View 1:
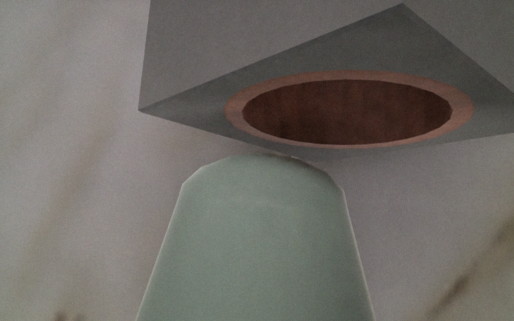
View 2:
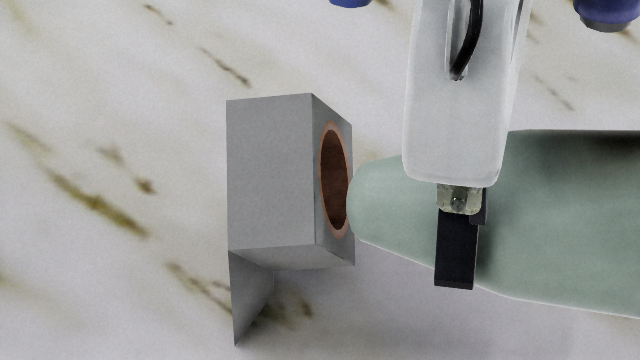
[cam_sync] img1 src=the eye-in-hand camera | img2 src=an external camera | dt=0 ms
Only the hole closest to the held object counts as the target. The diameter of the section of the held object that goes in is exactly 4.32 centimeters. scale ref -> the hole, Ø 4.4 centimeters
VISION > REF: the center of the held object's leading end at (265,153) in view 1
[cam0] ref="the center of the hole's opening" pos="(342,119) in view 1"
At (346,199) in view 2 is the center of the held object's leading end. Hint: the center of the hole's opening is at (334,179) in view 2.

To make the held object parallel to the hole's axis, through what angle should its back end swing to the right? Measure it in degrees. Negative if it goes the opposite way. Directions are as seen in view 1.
1

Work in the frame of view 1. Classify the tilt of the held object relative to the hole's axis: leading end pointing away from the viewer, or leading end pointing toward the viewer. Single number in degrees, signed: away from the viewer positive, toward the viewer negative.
-10

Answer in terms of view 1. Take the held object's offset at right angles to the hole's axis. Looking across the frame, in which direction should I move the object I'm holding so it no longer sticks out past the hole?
To the right.

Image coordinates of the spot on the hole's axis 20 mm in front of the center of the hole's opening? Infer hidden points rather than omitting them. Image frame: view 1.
(341,210)

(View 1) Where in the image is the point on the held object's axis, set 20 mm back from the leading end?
(260,246)

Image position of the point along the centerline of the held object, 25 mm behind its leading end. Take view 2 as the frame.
(404,204)

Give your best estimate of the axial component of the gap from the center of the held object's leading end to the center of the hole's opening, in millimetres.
8.5

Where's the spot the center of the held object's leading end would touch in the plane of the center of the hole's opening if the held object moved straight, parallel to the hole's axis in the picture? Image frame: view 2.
(327,201)

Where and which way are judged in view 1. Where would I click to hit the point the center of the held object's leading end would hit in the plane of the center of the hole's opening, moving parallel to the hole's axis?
(267,115)
